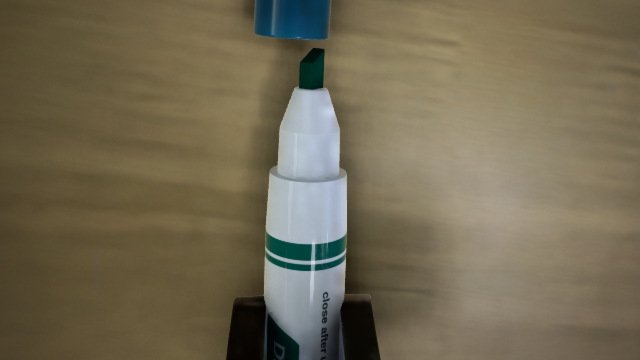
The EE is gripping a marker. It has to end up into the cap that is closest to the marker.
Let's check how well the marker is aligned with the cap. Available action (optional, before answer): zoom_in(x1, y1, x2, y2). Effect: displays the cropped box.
zoom_in(230, 0, 450, 220)
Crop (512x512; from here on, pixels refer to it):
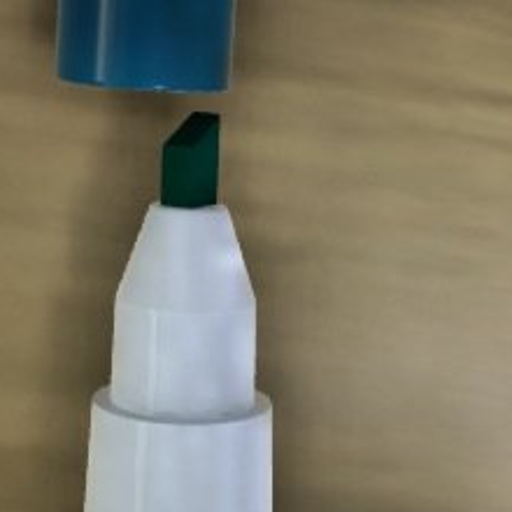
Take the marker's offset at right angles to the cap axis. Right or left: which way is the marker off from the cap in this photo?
It's off to the right.
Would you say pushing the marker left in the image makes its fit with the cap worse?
No
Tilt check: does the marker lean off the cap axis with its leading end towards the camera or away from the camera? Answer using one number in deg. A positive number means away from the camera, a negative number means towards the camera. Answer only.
+0.2
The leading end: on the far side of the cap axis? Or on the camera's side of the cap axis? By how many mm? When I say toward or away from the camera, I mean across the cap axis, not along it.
Unclear from this view: somewhere between 7.0 mm to the camera's side and 8.0 mm to the far side. A closer look or another angle would help.
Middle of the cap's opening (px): [142, 85]
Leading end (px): [197, 113]
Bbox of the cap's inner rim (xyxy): [65, 78, 219, 92]
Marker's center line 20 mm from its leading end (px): [189, 347]
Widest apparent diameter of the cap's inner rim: 154 px
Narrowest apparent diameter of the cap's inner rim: 9 px
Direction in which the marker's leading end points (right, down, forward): [0.04, -0.96, -0.28]
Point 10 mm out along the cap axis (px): [136, 204]
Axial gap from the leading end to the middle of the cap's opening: 1.8 mm
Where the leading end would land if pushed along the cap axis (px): [199, 90]
